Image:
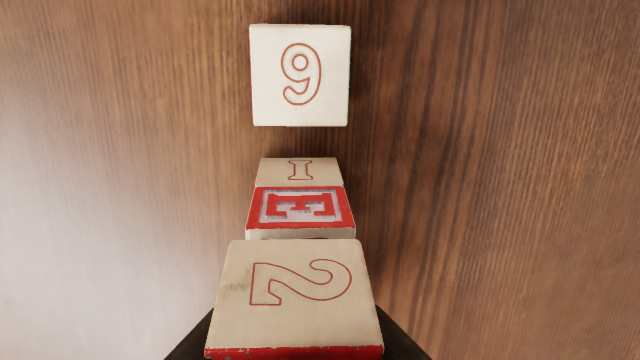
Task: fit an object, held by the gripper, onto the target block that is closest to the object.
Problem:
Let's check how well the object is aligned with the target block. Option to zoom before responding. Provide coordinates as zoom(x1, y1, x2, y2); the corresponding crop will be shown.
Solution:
zoom(150, 110, 400, 360)
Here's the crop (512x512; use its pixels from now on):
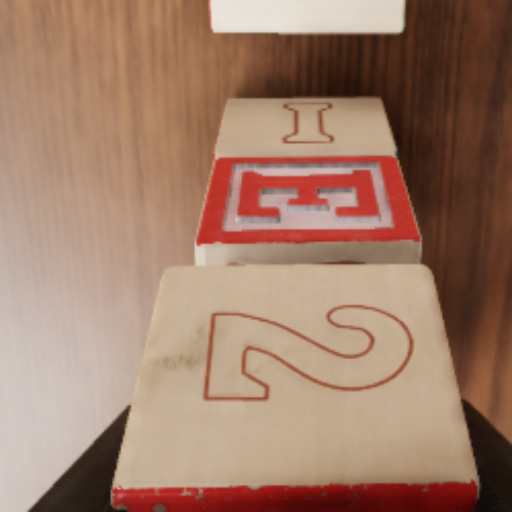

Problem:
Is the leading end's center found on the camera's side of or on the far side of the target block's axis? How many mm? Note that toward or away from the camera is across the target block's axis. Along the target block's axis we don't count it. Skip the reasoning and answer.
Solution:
4.6 mm to the camera's side

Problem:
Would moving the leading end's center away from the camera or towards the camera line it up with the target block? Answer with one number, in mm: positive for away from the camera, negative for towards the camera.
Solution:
4.6

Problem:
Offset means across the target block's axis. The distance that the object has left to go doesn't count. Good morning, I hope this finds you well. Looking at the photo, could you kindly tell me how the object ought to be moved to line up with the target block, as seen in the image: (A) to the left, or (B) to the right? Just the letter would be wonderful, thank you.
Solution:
B

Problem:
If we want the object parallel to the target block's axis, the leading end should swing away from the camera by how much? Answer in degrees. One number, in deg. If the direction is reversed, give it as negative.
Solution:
7

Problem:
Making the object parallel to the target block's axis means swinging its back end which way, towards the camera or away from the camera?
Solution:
Towards
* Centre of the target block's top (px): (309, 341)
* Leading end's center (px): (298, 363)
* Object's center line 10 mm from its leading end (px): (298, 427)
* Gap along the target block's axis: 11.3 mm
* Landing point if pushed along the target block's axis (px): (298, 311)
